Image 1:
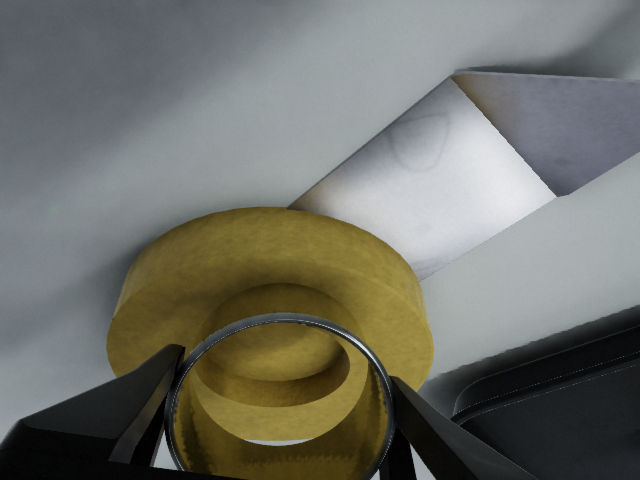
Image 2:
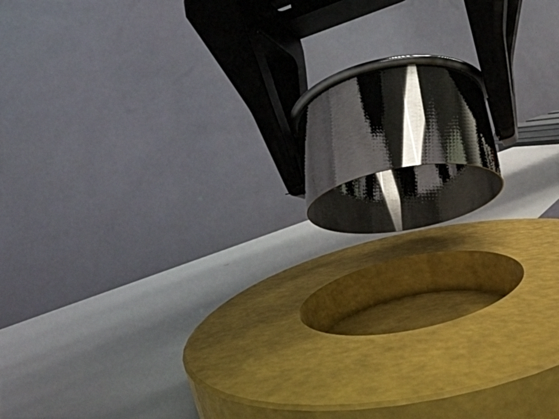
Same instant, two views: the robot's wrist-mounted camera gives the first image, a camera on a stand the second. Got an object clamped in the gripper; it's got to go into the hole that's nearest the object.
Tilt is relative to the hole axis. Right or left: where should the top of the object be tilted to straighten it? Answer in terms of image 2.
left
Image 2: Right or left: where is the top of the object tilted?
right
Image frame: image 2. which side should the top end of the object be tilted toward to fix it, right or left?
left
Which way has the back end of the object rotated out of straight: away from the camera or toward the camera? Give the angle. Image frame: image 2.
Away from the camera, 30°
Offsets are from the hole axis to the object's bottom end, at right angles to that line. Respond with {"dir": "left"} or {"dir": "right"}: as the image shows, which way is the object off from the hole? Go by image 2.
{"dir": "right"}
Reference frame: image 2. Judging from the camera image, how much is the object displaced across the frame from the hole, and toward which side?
5 mm toward the right
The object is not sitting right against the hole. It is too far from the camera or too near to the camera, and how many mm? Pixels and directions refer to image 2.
Too far from the camera, by 30 mm.
